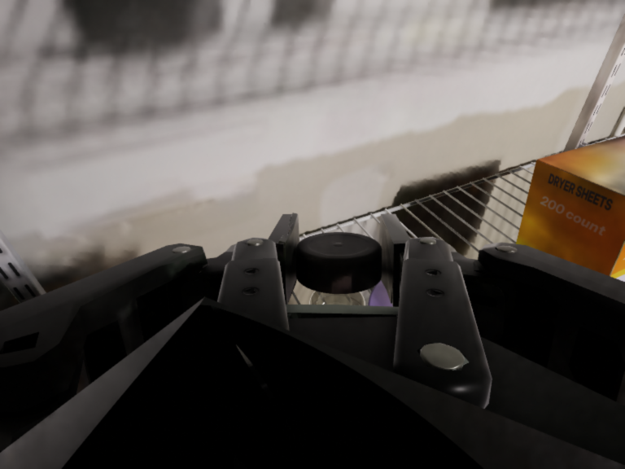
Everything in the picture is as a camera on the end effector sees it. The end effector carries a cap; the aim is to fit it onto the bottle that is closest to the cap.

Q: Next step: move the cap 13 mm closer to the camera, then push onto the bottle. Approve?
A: Not yet. That move goes the wrong way. Swing the cap's top 22 deg closer to the camera, pivoting on its lower end. Shift the cap 13 mm farther from the camera. Then slide it straight on.
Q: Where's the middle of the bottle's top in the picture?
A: x=337, y=301
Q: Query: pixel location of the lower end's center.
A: x=338, y=274
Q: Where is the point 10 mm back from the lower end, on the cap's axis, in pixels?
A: x=338, y=248
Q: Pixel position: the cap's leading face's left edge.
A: x=296, y=274
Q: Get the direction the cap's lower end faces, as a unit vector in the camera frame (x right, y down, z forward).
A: [0.02, 0.95, 0.32]
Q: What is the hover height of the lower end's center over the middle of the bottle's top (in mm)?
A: 31
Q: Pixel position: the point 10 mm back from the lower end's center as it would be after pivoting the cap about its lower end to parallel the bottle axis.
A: x=338, y=254
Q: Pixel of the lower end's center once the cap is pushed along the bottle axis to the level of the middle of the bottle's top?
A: x=337, y=327
